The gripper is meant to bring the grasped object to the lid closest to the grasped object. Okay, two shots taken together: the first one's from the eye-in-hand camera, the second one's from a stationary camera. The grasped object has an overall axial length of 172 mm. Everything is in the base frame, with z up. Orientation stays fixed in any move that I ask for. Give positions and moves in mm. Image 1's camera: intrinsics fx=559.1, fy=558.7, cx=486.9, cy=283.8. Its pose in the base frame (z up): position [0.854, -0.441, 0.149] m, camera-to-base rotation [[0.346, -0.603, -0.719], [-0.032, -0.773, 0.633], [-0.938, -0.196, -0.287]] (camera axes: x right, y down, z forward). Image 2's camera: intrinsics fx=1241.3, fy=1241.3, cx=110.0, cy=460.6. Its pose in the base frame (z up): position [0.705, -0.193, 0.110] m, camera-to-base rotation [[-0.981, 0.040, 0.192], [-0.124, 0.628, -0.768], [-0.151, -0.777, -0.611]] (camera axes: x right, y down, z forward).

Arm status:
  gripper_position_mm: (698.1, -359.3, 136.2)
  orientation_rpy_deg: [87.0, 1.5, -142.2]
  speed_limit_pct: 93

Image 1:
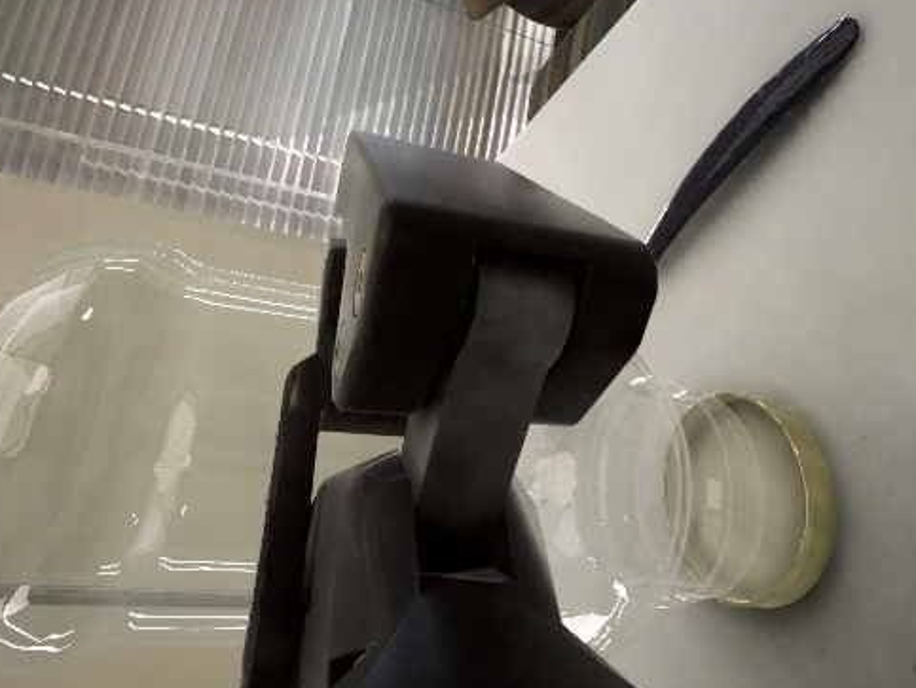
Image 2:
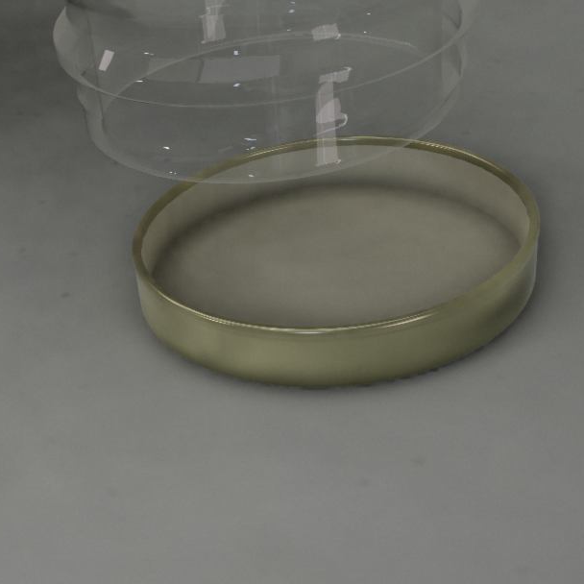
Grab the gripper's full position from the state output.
(698.1, -359.3, 136.2)
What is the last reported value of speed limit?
93%
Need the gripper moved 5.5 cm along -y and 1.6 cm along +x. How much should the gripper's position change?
(16.0, -55.0, 0.0)
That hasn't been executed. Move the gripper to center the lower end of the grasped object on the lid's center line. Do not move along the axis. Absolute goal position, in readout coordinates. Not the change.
(689.6, -355.7, 136.2)
